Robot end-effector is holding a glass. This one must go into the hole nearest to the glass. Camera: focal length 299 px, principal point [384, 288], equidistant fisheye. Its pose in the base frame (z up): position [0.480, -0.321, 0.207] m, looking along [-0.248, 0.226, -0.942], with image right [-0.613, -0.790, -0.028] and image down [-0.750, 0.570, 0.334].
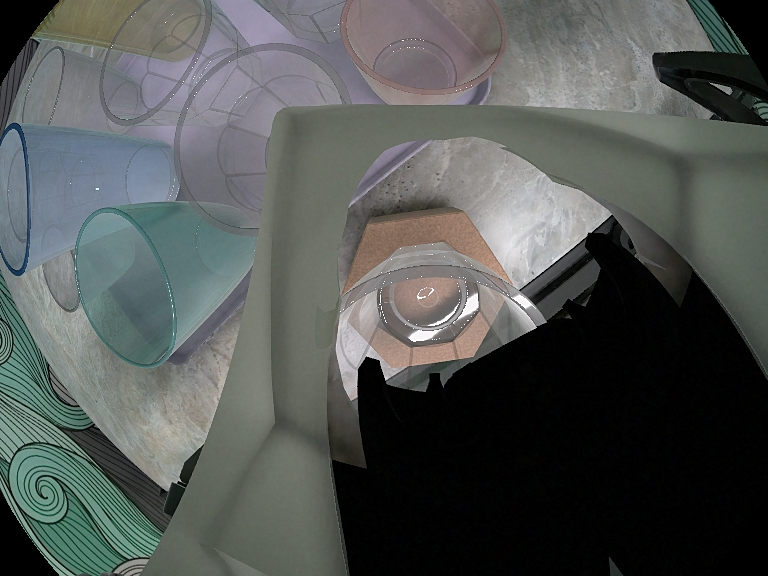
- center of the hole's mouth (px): [426, 297]
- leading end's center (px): [427, 295]
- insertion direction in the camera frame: [0.03, -0.33, 0.94]
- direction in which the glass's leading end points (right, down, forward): [0.11, -0.32, 0.94]
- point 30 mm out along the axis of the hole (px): [432, 318]
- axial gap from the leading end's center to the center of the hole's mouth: 6.4 mm
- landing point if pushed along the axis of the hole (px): [426, 291]
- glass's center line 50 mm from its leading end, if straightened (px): [439, 336]
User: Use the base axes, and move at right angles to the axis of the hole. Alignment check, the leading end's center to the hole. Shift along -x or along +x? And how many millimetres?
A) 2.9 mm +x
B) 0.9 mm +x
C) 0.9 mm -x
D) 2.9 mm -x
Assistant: D
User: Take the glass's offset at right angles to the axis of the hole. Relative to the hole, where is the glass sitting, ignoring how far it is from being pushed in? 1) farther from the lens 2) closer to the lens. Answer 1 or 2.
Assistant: 2
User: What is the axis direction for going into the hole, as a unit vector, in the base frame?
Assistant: [0.00, 0.00, -1.00]
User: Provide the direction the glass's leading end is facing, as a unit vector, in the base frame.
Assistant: [-0.06, -0.06, -1.00]
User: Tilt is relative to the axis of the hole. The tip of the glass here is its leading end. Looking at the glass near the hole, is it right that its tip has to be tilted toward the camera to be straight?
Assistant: Yes
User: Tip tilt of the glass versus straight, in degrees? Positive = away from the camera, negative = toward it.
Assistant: +2°
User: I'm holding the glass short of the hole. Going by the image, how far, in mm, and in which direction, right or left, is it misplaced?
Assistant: 1.2 mm, right
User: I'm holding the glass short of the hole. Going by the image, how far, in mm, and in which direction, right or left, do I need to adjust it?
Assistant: 1.2 mm, left
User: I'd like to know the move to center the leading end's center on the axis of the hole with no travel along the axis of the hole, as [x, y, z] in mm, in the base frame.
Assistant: [-2.9, 2.3, 0.0]
